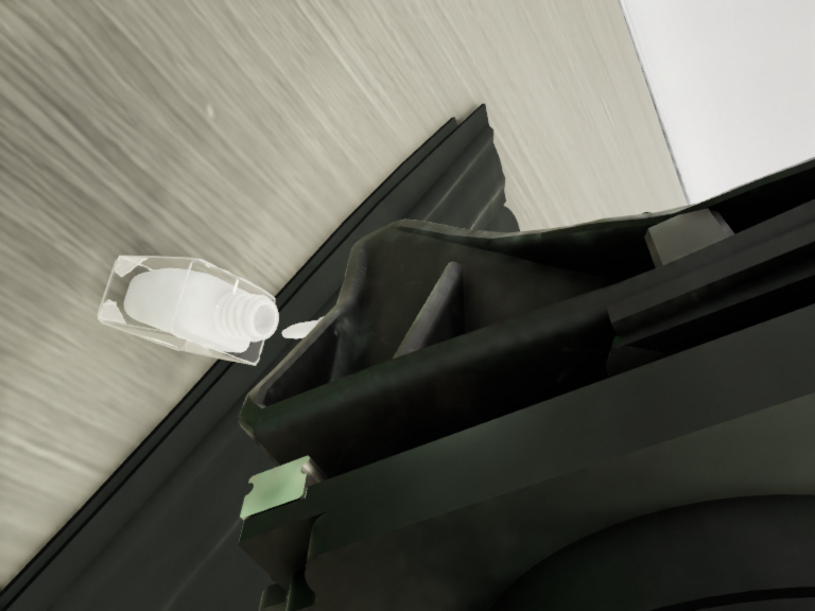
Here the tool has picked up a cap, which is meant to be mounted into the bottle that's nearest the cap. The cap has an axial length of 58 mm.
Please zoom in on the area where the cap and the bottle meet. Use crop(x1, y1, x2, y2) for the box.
crop(230, 260, 340, 370)
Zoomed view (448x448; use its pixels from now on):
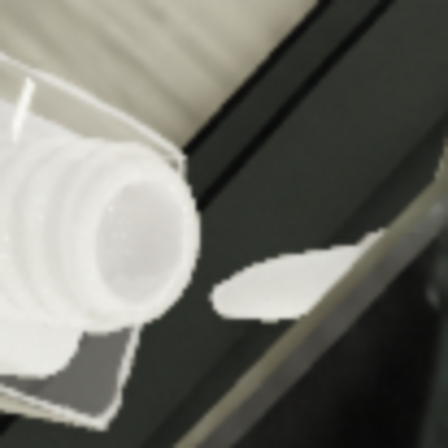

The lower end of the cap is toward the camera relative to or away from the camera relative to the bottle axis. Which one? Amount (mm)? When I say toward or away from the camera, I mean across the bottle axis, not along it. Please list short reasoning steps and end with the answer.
Leading end at (225, 300), bottle at (142, 241)
Gap along the axis ≈ 4.3 mm
Pushed straight in, it lands at (173, 293)
Its miss has a component of 38.2 px away from the camera
Scale that way ≈ 11.61 px/mm
Offset = 38.2 / 11.61 = 3.3 mm
So: 3.3 mm away

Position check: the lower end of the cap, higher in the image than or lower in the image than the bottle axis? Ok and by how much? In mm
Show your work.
Leading end at (225, 300), bottle at (142, 241)
Gap along the axis ≈ 4.3 mm
Pushed straight in, it lands at (173, 293)
Its miss has a component of 47.7 px down in the image
Scale that way ≈ 16.36 px/mm
Offset = 47.7 / 16.36 = 2.9 mm
So: 2.9 mm lower

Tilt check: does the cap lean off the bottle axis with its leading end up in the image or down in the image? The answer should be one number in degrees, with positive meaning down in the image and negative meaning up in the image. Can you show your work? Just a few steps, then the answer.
Leading end at (225, 300)
10 mm back along its center line: (354, 273)
If it were straight, that would be at (350, 317)
The difference has a component of 43.8 px up in the image
At about 16.91 px/mm, that's 43.8 / 16.91 = 2.6 mm
Its tail end leans asin(2.6 / 10) = 15° that way, so its leading end points down in the image
So: 15
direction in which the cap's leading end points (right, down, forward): [-0.84, 0.18, 0.52]
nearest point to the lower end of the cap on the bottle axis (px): (194, 247)
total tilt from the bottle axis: 15 degrees
